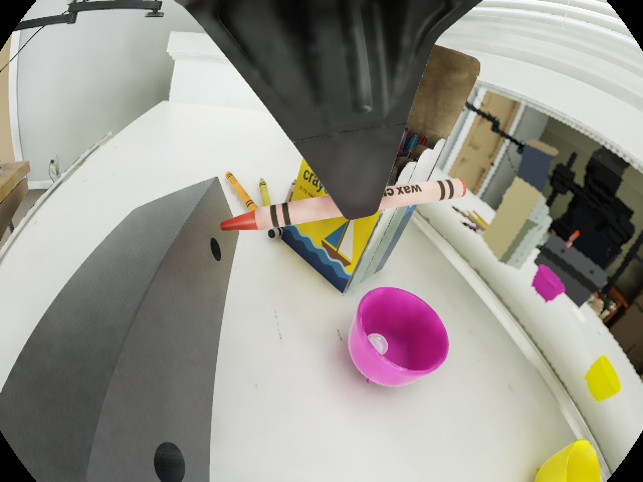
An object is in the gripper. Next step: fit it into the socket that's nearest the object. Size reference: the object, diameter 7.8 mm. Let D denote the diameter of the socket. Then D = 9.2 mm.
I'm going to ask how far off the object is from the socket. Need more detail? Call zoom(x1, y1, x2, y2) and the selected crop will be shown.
zoom(170, 140, 340, 310)
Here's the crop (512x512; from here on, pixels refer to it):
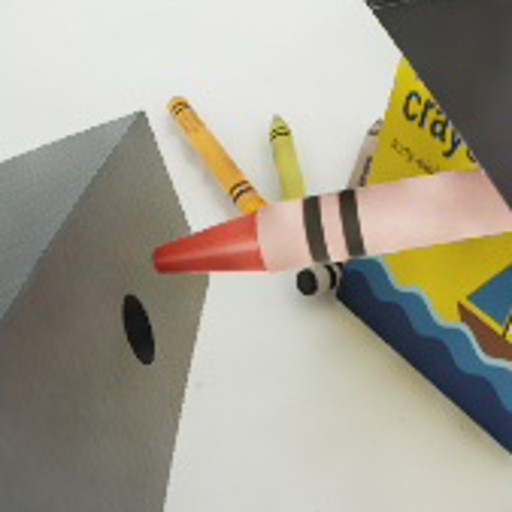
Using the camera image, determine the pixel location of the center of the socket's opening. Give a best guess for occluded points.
(138, 329)
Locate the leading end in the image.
(155, 261)
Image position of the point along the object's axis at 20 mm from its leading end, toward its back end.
(322, 228)
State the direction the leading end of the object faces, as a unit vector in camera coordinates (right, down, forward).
[-0.98, 0.18, -0.06]
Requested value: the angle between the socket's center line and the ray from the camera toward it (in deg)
69
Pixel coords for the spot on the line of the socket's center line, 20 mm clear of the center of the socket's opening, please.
(289, 286)
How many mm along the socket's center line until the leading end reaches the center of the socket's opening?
6.2 mm
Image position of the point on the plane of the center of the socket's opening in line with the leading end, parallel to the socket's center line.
(109, 275)
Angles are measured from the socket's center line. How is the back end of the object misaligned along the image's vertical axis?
Tilted down
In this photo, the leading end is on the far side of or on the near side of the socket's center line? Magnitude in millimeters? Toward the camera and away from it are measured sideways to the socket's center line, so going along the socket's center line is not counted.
4.4 mm to the near side
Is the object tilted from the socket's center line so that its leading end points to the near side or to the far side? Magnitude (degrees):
1° to the near side
